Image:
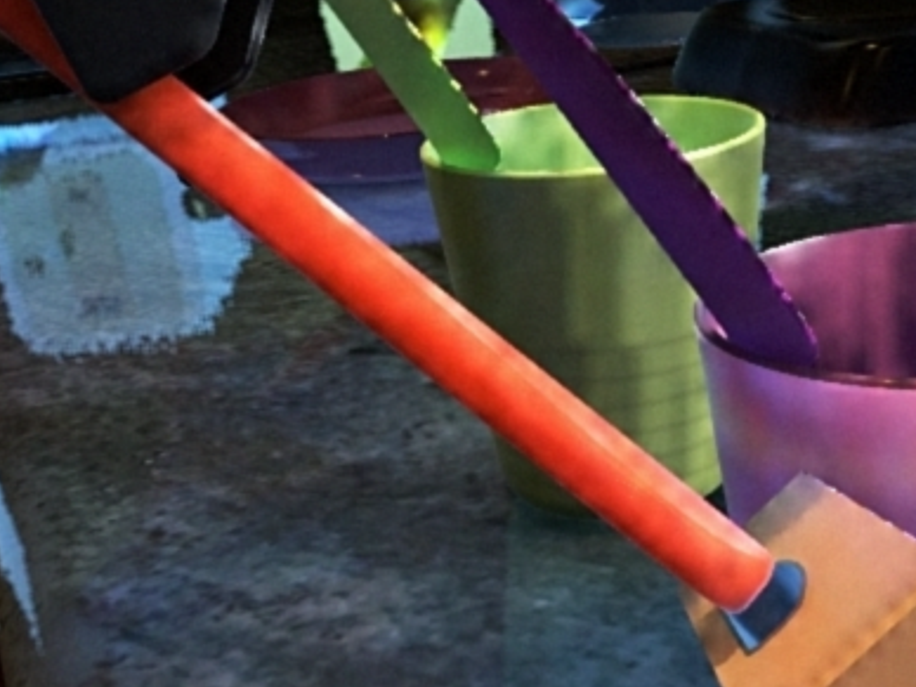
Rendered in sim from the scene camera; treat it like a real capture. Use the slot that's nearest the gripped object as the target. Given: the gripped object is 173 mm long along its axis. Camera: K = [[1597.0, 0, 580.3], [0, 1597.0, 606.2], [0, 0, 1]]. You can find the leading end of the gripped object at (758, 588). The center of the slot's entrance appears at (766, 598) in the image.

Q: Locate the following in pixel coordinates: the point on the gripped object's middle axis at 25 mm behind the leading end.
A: (560, 430)
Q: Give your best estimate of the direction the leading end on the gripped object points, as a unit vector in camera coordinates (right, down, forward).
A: [0.78, 0.61, 0.12]
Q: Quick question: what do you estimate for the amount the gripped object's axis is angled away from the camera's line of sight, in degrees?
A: 78 degrees
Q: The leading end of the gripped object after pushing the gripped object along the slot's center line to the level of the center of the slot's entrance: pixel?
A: (767, 598)
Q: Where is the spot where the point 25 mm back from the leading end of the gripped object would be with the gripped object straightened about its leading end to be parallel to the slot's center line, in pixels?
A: (583, 405)
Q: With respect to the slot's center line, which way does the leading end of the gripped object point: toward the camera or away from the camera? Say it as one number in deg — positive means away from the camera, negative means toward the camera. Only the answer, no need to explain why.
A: 0
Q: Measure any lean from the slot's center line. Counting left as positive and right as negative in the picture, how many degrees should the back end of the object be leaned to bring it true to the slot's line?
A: -8°
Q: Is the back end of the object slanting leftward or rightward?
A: It slants leftward.
